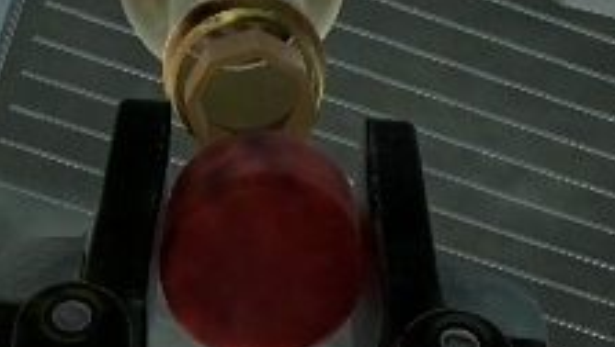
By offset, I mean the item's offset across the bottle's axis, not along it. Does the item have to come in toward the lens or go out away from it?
in
